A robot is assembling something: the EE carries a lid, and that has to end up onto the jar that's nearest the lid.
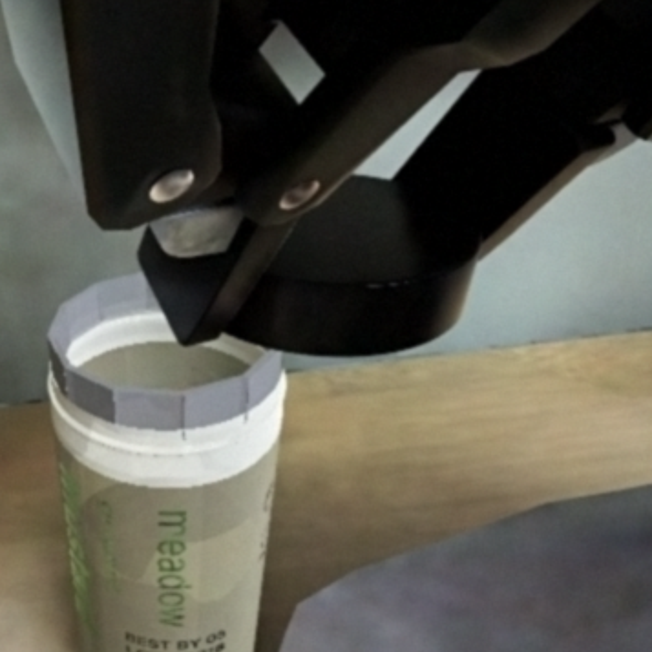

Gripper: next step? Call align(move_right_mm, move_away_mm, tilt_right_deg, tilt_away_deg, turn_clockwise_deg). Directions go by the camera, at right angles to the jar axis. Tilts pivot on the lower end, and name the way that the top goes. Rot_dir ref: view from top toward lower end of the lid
align(-26.9, -11.4, -1, 0, 0)

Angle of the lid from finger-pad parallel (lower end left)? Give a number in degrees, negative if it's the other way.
-1
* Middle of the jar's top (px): (161, 323)
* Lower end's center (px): (310, 281)
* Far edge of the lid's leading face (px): (302, 226)
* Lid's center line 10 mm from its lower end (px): (316, 233)
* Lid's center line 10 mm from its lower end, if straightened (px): (315, 233)
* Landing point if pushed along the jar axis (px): (308, 299)
